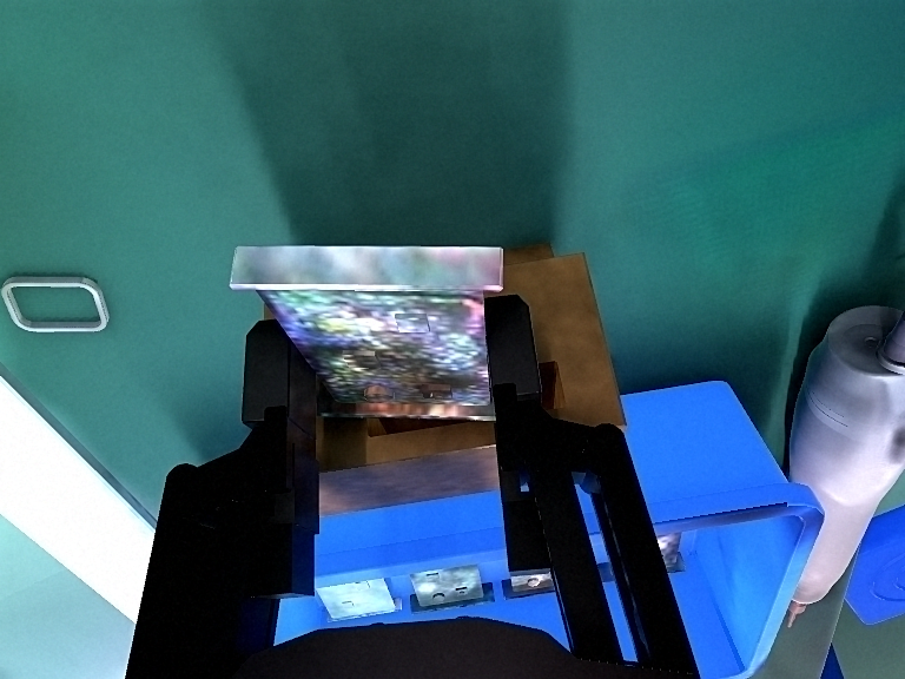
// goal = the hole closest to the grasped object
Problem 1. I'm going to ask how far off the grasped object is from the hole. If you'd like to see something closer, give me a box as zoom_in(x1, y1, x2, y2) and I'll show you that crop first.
zoom_in(170, 110, 670, 610)
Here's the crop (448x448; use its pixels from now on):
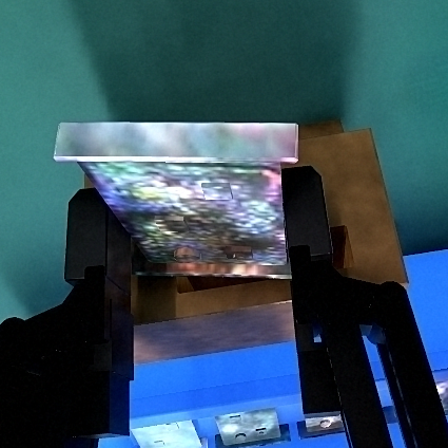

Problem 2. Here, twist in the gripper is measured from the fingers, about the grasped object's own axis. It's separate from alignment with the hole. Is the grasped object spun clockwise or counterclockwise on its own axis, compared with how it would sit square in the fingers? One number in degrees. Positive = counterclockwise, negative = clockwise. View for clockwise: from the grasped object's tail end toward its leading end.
-7

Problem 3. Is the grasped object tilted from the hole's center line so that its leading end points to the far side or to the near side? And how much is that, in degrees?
far side, 4°

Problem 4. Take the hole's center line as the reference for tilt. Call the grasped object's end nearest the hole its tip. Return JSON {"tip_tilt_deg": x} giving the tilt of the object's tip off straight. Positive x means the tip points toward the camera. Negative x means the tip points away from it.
{"tip_tilt_deg": -4}

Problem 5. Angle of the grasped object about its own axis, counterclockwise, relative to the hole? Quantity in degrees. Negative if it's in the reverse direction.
-10

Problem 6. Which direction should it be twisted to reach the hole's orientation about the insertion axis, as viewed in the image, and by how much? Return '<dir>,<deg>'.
counterclockwise,10

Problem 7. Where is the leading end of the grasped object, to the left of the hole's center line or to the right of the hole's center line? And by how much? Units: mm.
left, 11 mm

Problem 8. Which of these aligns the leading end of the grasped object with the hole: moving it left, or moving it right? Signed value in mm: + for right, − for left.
11

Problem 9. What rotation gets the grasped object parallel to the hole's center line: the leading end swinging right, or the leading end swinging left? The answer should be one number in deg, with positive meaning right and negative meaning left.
0
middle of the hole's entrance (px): [263, 259]
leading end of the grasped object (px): [218, 256]
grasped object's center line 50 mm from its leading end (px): [187, 173]
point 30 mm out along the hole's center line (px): [252, 209]
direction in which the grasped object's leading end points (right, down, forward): [0.07, 0.37, 0.93]
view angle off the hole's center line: 22°
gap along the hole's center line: 5 mm
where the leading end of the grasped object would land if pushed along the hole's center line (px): [221, 263]
